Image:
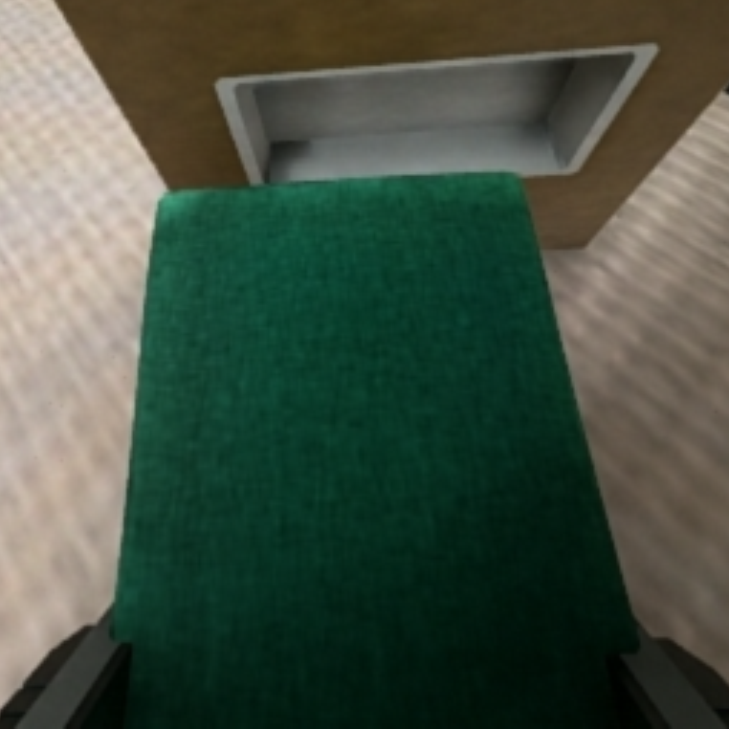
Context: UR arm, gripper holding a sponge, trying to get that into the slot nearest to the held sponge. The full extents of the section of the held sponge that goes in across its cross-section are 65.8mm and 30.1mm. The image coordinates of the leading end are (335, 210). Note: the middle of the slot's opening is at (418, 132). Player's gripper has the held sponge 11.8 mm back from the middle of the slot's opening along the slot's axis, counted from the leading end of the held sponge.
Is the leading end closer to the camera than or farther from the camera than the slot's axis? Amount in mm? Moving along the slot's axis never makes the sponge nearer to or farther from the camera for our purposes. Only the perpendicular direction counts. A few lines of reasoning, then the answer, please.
Leading end at (335, 210), slot at (418, 132)
Gap along the axis ≈ 11.8 mm
Pushed straight in, it lands at (333, 165)
Its miss has a component of 22.1 px farther from the camera
Scale that way ≈ 2.88 px/mm
Offset = 22.1 / 2.88 = 7.7 mm
Answer: 7.7 mm farther
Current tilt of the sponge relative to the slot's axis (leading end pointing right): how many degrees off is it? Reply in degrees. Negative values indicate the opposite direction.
1
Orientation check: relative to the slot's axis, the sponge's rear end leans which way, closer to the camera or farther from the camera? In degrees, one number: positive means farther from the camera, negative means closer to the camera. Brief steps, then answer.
If it were straight, the sponge would be seen about 59° from end-on
It's seen about 65° from end-on
Its rear end leans 65 - 59 = 6° farther from the camera, so its leading end points closer to the camera
Answer: 6
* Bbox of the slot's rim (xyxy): [231, 51, 639, 189]
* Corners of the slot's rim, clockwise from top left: (231, 83), (639, 51), (566, 170), (263, 189)
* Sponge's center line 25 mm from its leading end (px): (342, 334)
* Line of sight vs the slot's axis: 51 deg
